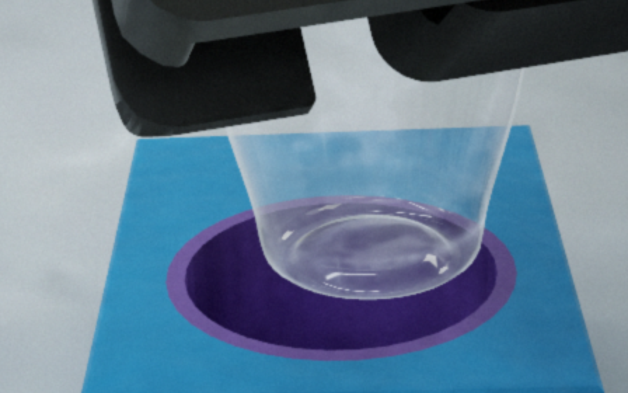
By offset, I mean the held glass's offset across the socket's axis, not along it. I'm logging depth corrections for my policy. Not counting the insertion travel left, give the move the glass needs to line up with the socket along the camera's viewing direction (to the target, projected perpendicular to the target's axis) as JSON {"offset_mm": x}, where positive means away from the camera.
{"offset_mm": 1.3}

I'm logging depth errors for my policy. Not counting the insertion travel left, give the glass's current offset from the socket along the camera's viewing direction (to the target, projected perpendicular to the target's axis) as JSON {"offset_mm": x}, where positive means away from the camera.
{"offset_mm": -1.3}

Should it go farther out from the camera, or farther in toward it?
Farther out from the camera, 1.3 mm.

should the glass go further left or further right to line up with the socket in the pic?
further left
